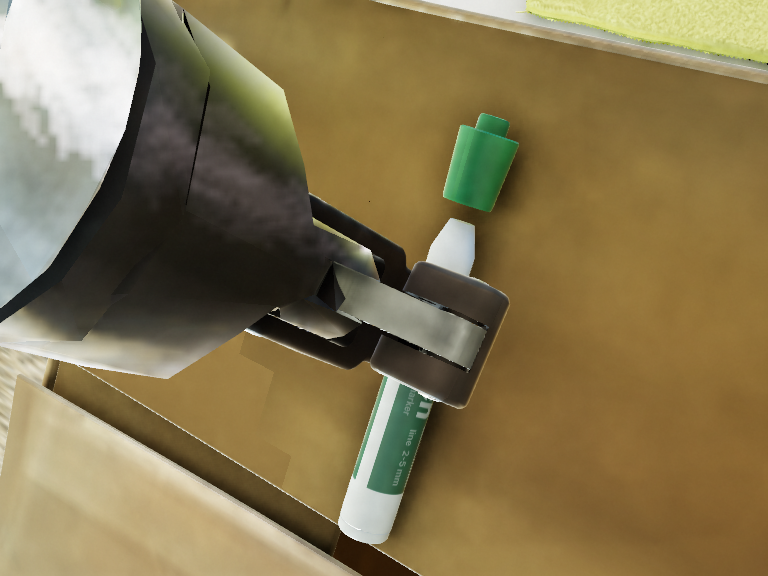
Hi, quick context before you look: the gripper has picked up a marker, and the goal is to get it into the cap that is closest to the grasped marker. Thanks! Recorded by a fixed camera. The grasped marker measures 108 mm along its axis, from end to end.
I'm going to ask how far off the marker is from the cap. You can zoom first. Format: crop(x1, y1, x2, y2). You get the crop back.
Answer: crop(420, 180, 540, 300)
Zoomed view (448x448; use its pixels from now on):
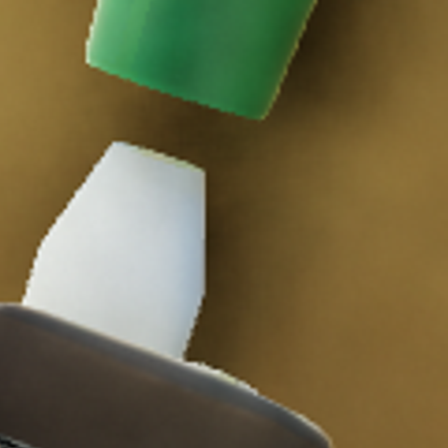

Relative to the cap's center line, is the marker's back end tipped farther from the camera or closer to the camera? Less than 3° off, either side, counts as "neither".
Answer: neither

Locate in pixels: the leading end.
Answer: [158, 156]

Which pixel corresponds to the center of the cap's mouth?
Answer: [174, 90]

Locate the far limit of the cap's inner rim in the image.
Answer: [175, 86]

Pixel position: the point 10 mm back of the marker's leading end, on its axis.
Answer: [122, 269]

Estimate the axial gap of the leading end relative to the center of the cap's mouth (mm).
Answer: 5.7

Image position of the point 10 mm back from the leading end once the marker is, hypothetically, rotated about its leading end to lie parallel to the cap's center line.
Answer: [121, 268]

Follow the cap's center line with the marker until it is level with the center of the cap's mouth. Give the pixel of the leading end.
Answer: [180, 92]

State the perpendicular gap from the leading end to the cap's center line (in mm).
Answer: 0.5
